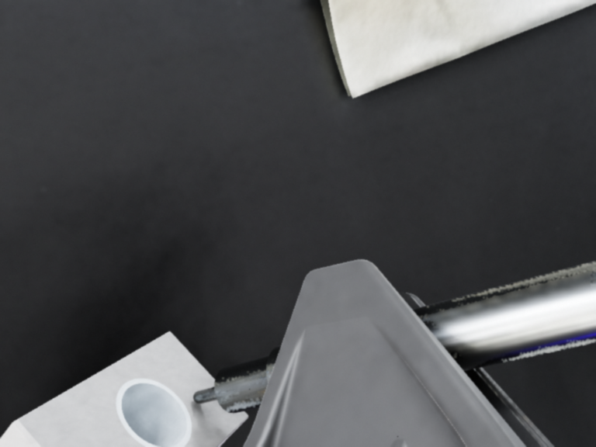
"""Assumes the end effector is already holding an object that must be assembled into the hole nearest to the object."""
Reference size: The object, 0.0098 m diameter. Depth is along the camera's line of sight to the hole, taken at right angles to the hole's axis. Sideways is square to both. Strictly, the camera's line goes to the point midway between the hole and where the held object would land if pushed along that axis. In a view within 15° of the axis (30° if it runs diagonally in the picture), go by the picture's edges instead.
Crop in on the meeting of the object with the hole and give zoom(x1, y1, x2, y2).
zoom(60, 197, 310, 447)
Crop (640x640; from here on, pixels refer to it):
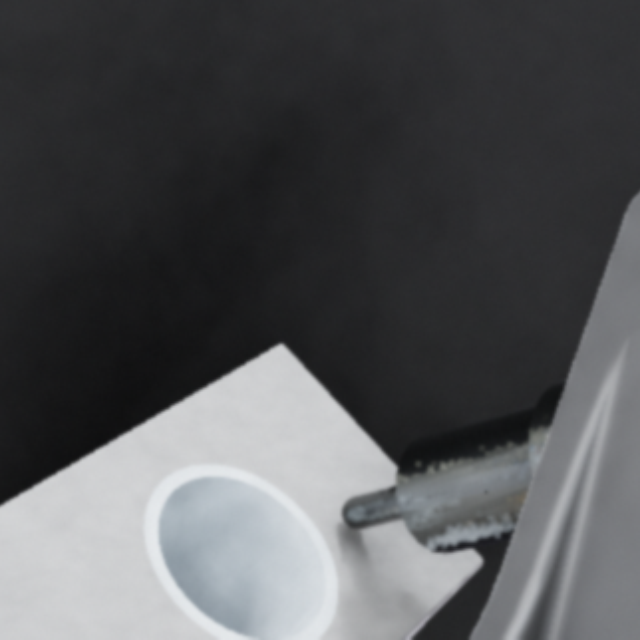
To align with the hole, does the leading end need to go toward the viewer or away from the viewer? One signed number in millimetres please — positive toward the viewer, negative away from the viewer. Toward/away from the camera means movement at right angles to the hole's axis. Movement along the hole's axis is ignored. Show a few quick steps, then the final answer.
Leading end at (346, 515), hole at (244, 555)
Gap along the axis ≈ 0.8 mm
Pushed straight in, it lands at (340, 521)
Its miss has a component of 90.3 px away from the viewer
Scale that way ≈ 9.97 px/mm
Offset = 90.3 / 9.97 = 9.1 mm
Answer: +9.1
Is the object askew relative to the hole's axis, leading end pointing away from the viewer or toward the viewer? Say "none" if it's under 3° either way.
away
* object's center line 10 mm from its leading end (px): (447, 491)
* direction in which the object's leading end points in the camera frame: [-0.76, 0.31, 0.58]
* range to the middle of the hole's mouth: 12.5 cm
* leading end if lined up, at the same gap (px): (250, 548)
